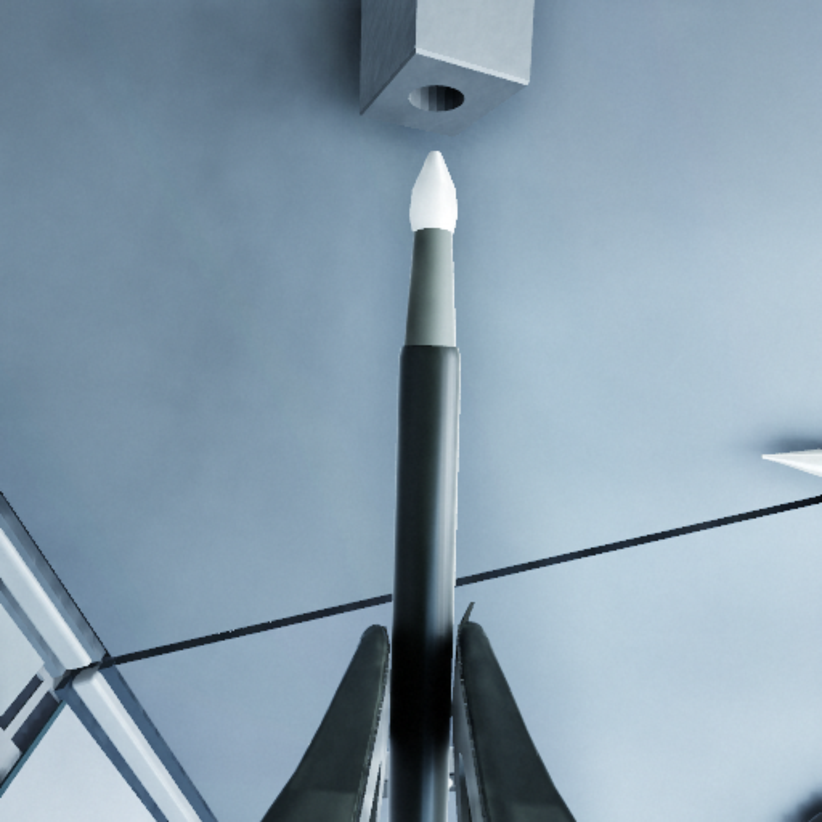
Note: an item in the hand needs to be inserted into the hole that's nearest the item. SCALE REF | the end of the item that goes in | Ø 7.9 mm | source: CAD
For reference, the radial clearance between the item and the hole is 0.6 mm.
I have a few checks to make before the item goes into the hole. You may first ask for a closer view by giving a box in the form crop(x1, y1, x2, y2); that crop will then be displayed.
crop(310, 60, 650, 400)
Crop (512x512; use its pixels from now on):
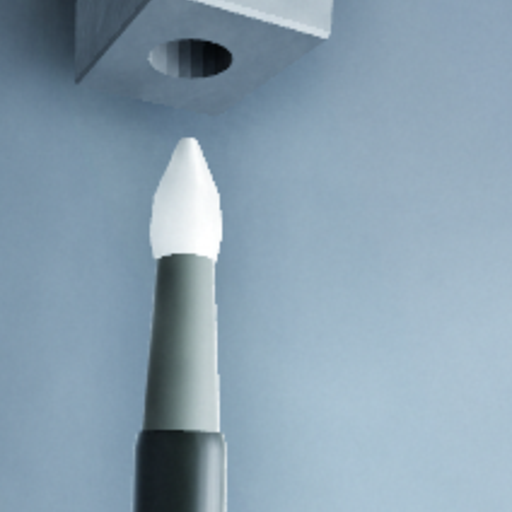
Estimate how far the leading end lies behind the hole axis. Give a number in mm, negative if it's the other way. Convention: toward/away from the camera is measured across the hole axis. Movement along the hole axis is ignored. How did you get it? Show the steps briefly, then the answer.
Leading end at (188,141), hole at (190,59)
Gap along the axis ≈ 8.6 mm
Pushed straight in, it lands at (191,58)
Its miss has a component of 1.0 px toward the viewer
Scale that way ≈ 4.29 px/mm
Offset = 1.0 / 4.29 = 0.2 mm
=> -0.2
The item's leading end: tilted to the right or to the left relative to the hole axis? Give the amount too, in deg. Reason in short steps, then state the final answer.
Leading end at (188,141)
30 mm back along its center line: (181,415)
If it were straight, that would be at (178,416)
The difference has a component of 2.7 px to the right
At about 8.8 px/mm, that's 2.7 / 8.8 = 0.3 mm
Its tail end leans asin(0.3 / 30) = 1° that way, so its leading end points to the left
=> 1 degree left
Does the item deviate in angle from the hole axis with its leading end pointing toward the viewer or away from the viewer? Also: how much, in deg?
4 degrees away
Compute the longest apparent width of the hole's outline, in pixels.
84
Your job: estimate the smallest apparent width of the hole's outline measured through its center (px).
39
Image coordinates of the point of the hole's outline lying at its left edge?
(148,58)
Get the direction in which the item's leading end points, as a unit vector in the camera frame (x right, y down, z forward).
[0.02, -1.00, -0.06]
